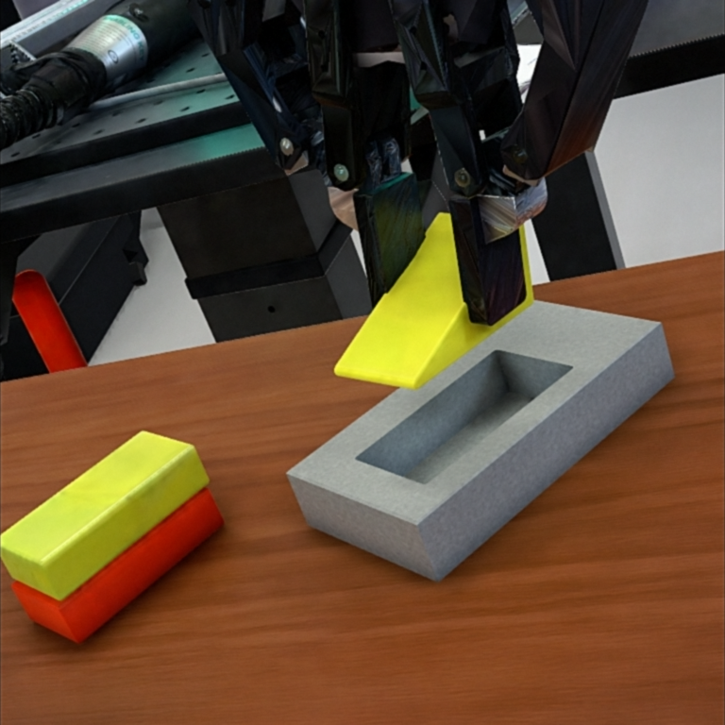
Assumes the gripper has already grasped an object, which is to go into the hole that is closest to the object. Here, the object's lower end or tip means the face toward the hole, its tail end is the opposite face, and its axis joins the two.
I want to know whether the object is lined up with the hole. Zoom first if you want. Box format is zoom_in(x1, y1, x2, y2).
zoom_in(200, 160, 650, 610)
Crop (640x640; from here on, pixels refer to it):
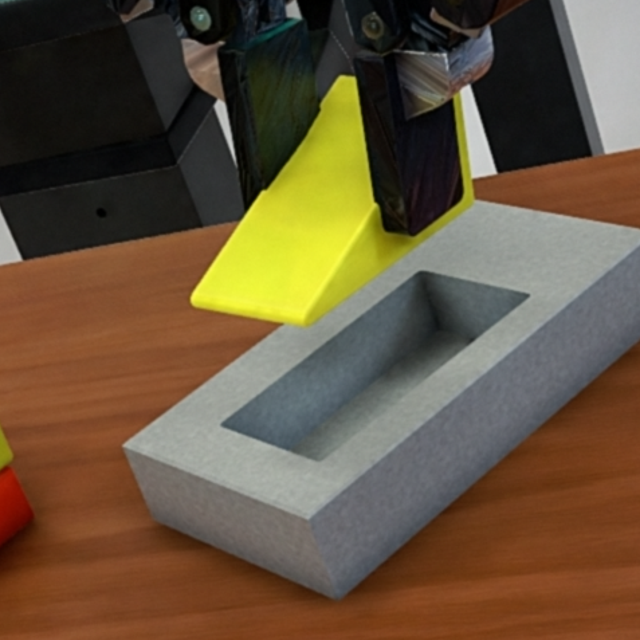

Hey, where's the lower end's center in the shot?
[337, 255]

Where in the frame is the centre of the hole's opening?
[375, 359]

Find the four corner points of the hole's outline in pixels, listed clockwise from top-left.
[217, 425], [420, 269], [532, 294], [323, 463]

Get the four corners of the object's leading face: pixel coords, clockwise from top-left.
[189, 309], [360, 190], [476, 204], [311, 331]

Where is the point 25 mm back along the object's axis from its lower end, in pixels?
[317, 140]

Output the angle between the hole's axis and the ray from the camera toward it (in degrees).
60°

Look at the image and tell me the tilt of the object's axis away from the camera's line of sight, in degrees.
66°

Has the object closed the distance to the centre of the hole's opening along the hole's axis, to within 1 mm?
No

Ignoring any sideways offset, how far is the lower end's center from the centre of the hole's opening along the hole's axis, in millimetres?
26 mm

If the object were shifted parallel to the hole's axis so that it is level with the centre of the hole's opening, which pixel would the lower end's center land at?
[373, 360]

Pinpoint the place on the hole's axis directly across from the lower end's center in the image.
[340, 254]

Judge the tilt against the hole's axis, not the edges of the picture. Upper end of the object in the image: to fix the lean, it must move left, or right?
left

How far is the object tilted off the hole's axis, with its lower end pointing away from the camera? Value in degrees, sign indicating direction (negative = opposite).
-2

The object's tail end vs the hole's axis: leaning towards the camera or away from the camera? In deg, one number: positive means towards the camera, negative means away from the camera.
-2

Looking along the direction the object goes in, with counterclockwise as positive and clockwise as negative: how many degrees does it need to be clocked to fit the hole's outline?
-11°
